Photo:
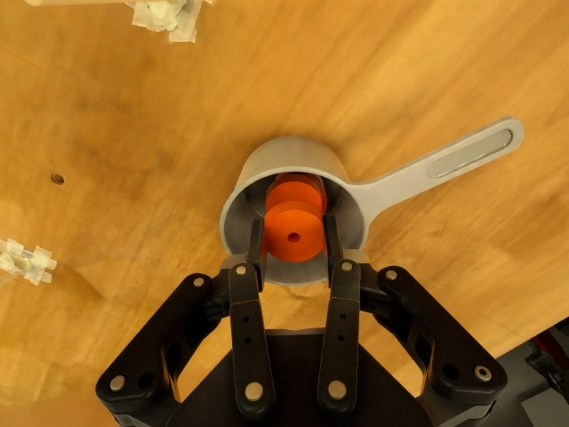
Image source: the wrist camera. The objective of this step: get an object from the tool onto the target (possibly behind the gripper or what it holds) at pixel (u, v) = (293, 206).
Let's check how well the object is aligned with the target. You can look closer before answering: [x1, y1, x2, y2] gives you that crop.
[250, 160, 380, 290]
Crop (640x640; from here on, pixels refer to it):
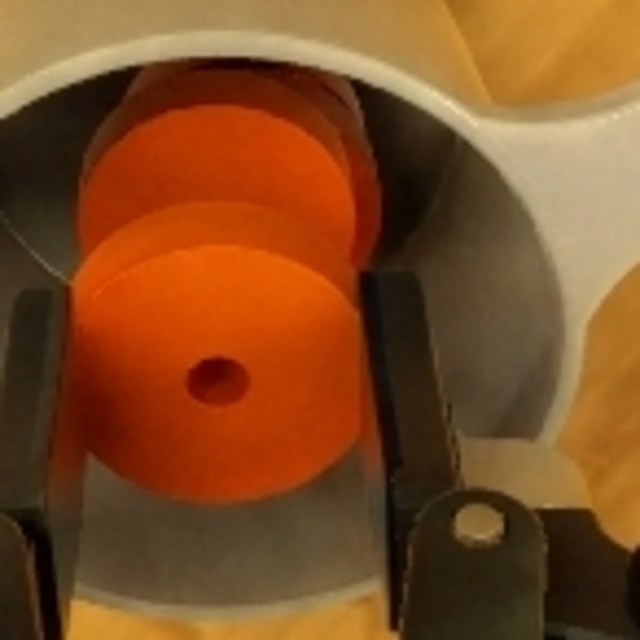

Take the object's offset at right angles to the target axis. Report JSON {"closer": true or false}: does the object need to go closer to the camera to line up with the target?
{"closer": false}

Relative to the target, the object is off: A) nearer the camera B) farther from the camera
A

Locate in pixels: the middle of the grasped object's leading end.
(216, 330)

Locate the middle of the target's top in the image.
(216, 228)

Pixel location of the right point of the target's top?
(357, 225)

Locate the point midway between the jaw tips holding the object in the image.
(218, 342)

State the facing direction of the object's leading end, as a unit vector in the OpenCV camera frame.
[0.01, -0.56, 0.83]

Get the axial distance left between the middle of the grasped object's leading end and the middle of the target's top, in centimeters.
2.49

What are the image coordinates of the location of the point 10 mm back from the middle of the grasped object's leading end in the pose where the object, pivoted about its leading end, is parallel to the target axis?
(217, 383)
